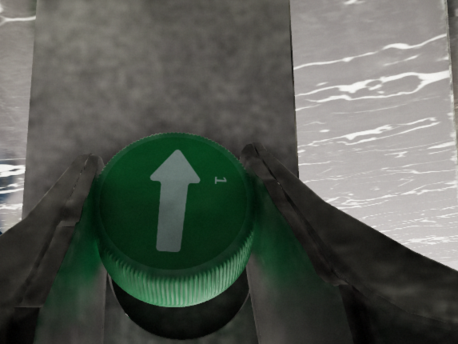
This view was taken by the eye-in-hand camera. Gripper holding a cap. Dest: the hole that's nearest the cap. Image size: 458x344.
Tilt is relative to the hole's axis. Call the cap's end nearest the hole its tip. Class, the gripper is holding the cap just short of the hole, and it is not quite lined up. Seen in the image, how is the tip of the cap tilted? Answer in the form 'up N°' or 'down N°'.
down 15.2°
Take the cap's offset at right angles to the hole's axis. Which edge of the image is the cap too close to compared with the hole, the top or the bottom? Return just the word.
top
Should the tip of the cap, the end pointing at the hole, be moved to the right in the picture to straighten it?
No
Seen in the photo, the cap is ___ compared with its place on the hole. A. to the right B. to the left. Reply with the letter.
B
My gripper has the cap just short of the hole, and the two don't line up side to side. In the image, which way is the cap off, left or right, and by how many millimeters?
Left, 1.3 mm
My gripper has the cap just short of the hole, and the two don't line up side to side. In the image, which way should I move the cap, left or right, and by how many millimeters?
Right, 1.3 mm
